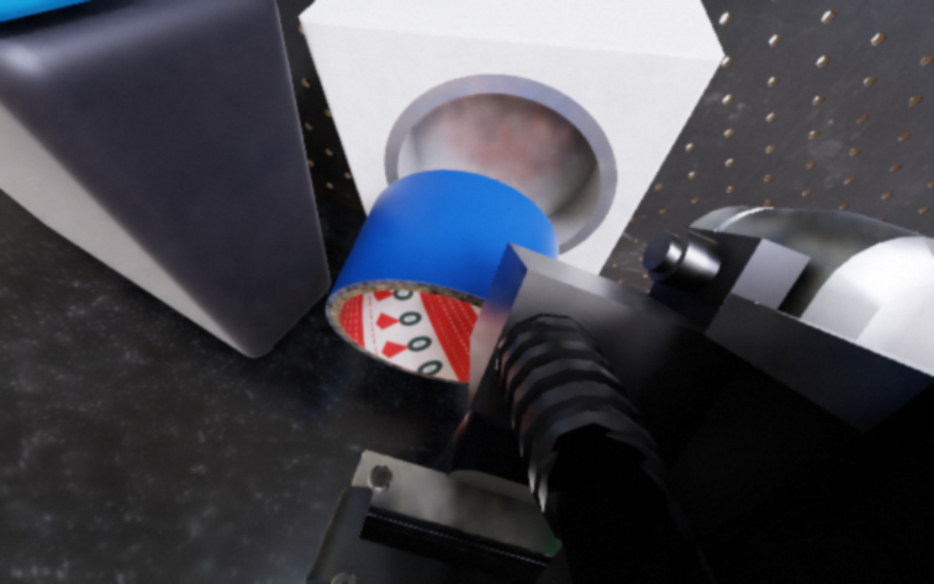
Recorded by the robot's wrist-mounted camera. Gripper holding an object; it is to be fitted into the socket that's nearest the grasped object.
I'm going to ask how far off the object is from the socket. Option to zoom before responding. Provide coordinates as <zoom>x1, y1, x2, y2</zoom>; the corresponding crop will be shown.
<zoom>310, 10, 690, 390</zoom>
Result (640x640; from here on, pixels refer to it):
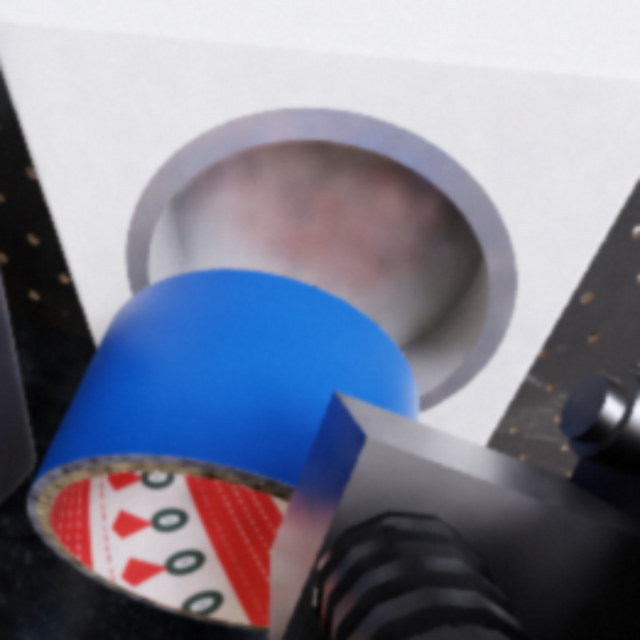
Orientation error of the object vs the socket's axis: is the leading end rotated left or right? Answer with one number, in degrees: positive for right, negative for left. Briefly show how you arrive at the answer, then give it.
Leading end at [256, 401]
30 mm back along its center line: [232, 497]
If it were straight, that would be at [232, 498]
The difference has a component of 0.4 px left
At about 4.19 px/mm, that's 0.4 / 4.19 = 0.1 mm
Its rear end leans asin(0.1 / 30) = 0° that way
Answer: 0
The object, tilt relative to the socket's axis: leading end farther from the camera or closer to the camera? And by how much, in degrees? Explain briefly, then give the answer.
If it were straight, the object would be seen about 52° from end-on
It's seen about 51° from end-on
Its rear end leans 52 - 51 = 1° closer to the camera, so its leading end points farther from the camera
Answer: farther, 1 degree
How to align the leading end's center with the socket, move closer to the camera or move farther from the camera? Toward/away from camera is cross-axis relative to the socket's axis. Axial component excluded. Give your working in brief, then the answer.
Leading end at [256, 401], socket at [311, 311]
Gap along the axis ≈ 17.3 mm
Pushed straight in, it lands at [268, 354]
Its miss has a component of 51.0 px farther from the camera
Scale that way ≈ 2.74 px/mm
Offset = 51.0 / 2.74 = 18.6 mm
Answer: closer
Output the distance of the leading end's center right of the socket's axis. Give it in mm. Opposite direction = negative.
-8.4
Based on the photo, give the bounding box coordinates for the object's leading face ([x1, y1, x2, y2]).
[103, 267, 417, 487]
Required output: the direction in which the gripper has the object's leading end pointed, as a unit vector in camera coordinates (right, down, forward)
[0.19, -0.83, 0.53]
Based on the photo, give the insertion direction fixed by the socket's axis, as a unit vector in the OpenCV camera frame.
[0.19, -0.83, 0.52]
